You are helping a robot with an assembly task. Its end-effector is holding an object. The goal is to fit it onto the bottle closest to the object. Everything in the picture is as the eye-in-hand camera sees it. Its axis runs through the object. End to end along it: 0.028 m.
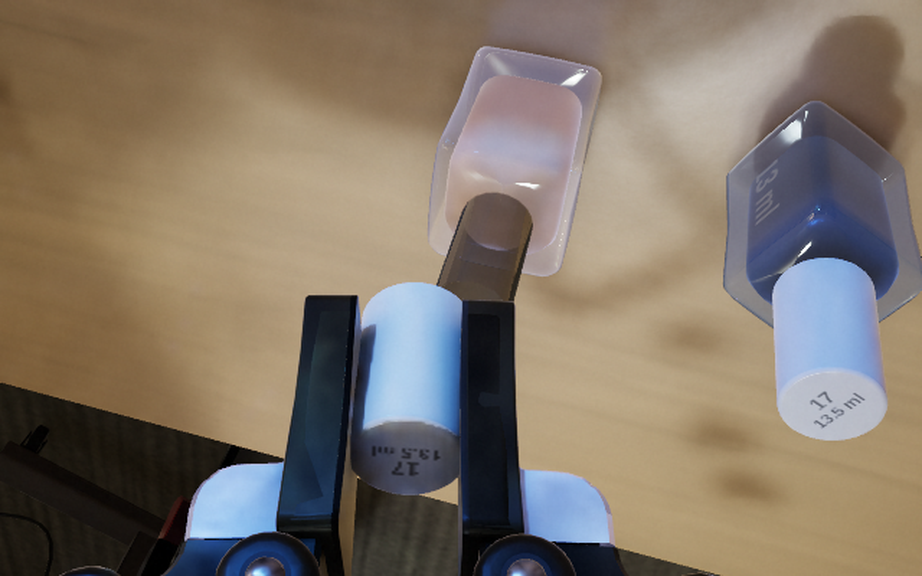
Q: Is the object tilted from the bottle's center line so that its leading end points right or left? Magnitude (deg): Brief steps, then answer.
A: Leading end at (417, 323)
20 mm back along its center line: (409, 418)
If it were straight, that would be at (383, 416)
The difference has a component of 25.2 px right
At about 7.04 px/mm, that's 25.2 / 7.04 = 3.6 mm
Its rear end leans asin(3.6 / 20) = 10° that way, so its leading end points left
Final answer: left, 10 deg
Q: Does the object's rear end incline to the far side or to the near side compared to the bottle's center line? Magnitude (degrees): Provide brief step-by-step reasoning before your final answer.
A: Leading end at (417, 323)
20 mm back along its center line: (409, 418)
If it were straight, that would be at (383, 416)
The difference has a component of 4.6 px to the near side
At about 4.6 px/mm, that's 4.6 / 4.6 = 1.0 mm
Its rear end leans asin(1.0 / 20) = 3° that way, so its leading end points to the far side
Final answer: near side, 3 deg
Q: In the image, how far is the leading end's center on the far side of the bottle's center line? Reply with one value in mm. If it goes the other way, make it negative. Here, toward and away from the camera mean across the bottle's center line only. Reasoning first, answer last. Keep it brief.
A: Leading end at (417, 323), bottle at (469, 312)
Gap along the axis ≈ 8.1 mm
Pushed straight on, it lands at (428, 290)
Its miss has a component of 7.4 px to the near side
Scale that way ≈ 4.51 px/mm
Offset = 7.4 / 4.51 = 1.6 mm
Final answer: -1.6
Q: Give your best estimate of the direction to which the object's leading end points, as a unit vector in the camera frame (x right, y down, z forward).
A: [0.02, -0.65, 0.76]
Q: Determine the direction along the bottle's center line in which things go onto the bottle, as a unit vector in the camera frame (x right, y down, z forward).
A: [0.21, -0.63, 0.74]
